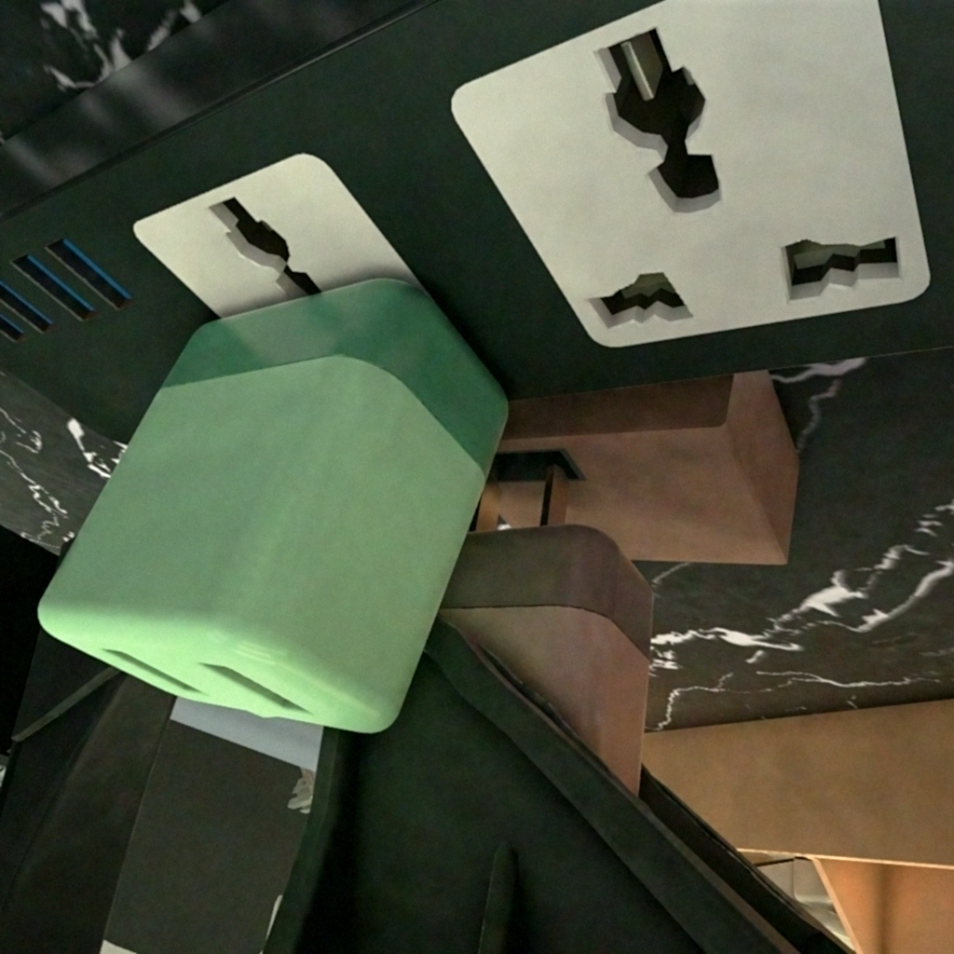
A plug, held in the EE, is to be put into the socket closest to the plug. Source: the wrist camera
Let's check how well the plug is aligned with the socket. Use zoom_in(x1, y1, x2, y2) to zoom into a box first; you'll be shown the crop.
zoom_in(360, 350, 700, 690)
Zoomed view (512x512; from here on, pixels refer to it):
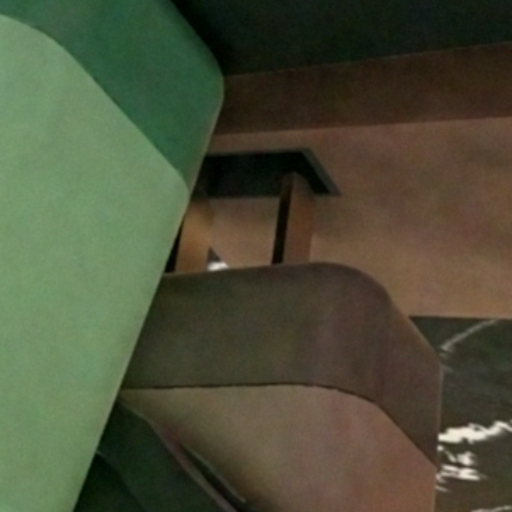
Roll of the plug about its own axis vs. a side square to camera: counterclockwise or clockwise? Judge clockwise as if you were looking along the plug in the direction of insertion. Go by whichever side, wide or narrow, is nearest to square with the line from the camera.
counterclockwise
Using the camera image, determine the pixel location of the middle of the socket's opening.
x=252, y=175
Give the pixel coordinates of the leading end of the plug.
x=248, y=187
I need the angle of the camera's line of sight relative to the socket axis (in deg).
60
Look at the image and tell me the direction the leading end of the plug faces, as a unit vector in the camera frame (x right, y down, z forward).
[0.16, -0.86, 0.48]
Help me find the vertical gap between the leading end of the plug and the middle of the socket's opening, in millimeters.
1.6
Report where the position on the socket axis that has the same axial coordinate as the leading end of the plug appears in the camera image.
x=248, y=187
